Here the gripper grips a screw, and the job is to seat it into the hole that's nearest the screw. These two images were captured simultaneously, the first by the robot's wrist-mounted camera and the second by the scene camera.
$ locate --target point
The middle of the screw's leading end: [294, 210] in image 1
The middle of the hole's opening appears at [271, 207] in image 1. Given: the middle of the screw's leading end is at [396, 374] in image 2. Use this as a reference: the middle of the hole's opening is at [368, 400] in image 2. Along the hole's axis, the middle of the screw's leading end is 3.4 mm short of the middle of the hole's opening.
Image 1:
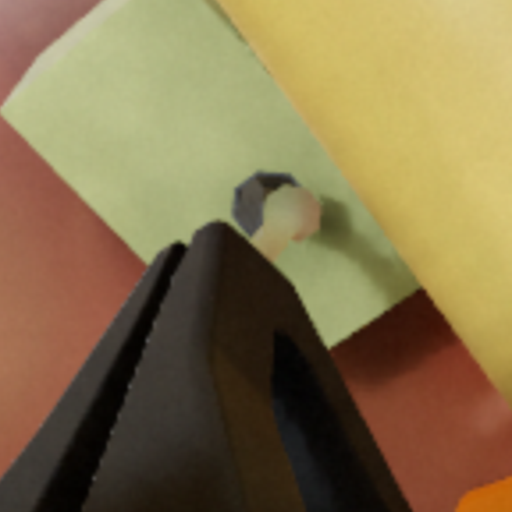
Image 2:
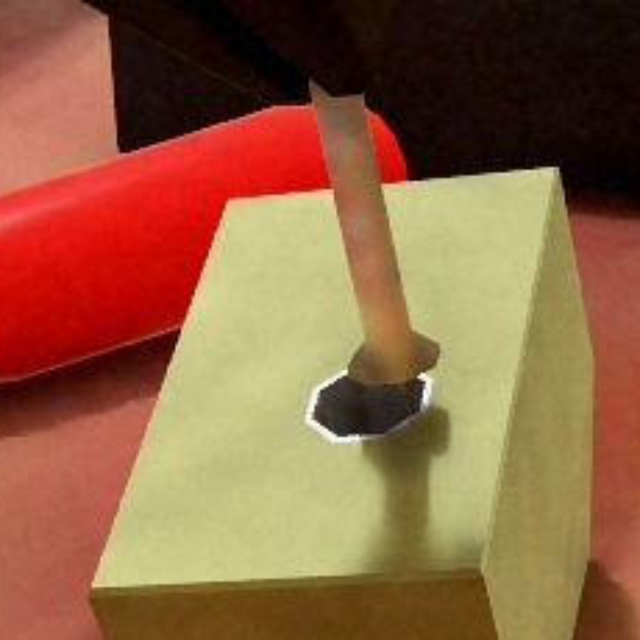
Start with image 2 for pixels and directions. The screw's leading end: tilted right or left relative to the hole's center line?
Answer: left

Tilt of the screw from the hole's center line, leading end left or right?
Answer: left

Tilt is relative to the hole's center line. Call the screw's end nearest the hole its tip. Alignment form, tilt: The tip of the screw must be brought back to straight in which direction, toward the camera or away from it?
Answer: The tip must be brought back 13° away from the camera.

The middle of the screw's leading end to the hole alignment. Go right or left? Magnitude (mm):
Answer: left, 3 mm

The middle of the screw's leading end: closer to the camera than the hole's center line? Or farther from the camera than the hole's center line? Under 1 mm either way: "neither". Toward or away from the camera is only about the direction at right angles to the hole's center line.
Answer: closer
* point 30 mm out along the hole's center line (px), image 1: [250, 320]
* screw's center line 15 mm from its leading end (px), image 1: [265, 245]
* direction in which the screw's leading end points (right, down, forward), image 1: [0.31, -0.24, 0.92]
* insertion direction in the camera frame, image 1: [0.14, -0.39, 0.91]
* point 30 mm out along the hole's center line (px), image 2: [286, 91]
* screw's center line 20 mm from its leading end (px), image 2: [347, 144]
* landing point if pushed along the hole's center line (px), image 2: [404, 406]
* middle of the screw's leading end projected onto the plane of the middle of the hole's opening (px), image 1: [295, 199]
